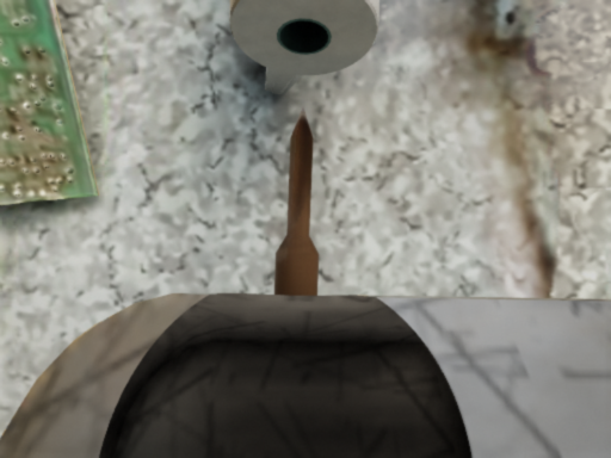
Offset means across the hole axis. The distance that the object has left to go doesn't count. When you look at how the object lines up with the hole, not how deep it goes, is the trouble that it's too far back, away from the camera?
No
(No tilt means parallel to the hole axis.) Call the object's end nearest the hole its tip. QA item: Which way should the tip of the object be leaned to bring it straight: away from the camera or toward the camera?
The tip should be leaned 2° away from the camera.
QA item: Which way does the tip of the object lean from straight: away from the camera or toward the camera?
The tip leans 2° toward the camera.
